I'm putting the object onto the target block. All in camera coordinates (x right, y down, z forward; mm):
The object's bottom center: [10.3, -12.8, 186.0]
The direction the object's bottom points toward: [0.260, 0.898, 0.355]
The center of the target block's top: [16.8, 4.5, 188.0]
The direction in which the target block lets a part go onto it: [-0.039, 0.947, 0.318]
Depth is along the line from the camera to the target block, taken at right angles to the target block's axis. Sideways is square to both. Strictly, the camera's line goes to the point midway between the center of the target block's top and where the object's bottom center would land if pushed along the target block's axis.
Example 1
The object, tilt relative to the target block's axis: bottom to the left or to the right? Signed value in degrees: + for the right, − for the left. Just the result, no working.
17.0
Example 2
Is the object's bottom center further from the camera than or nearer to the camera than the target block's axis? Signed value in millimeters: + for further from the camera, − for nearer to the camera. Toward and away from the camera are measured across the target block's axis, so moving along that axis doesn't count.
3.0
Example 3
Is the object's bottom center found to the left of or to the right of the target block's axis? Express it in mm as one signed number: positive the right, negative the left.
-7.4
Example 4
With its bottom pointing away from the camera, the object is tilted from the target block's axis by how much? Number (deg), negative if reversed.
4.6
